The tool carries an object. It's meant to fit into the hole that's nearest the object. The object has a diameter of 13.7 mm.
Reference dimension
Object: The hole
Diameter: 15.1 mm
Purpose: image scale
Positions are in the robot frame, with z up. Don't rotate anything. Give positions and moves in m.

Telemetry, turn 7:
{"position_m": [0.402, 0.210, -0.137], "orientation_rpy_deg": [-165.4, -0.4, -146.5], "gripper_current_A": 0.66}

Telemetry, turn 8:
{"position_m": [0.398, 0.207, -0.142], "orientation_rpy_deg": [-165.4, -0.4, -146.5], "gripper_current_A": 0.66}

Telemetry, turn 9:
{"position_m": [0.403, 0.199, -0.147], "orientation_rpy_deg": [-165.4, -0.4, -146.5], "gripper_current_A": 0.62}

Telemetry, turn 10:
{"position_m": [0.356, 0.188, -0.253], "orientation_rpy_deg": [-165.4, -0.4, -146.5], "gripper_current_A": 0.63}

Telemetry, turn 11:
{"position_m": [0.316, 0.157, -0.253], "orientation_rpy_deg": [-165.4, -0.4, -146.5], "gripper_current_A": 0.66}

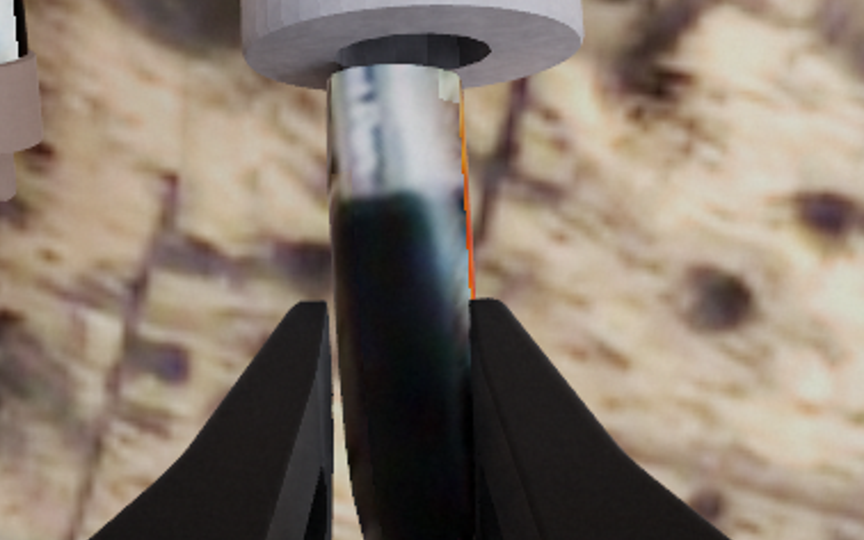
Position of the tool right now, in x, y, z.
[0.316, 0.157, -0.253]
